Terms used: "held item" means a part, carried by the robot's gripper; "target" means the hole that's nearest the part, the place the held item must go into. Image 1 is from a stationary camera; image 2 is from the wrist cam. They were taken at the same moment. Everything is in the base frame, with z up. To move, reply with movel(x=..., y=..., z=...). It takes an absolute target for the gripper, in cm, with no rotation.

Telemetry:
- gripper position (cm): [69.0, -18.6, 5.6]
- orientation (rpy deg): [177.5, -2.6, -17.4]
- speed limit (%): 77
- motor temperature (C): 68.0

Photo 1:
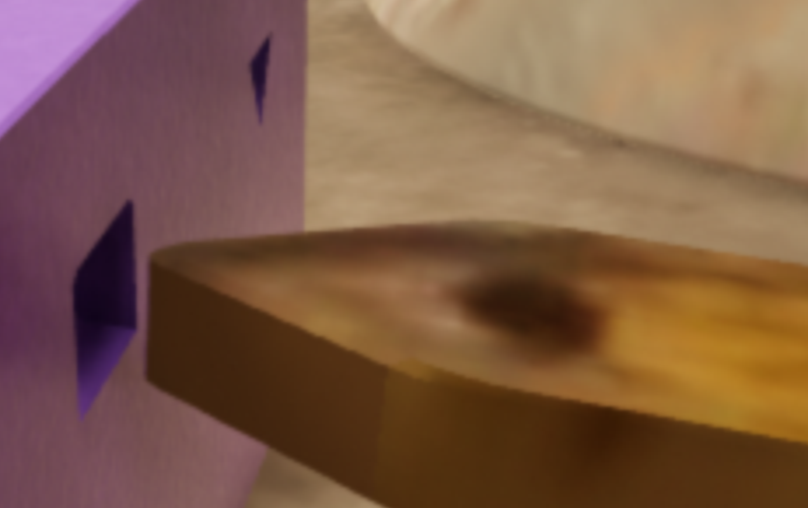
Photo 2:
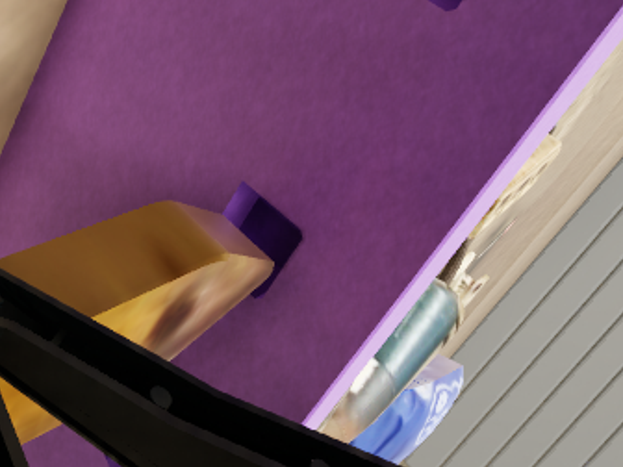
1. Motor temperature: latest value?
68.0 C

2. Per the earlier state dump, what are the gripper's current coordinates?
[69.0, -18.6, 5.6]
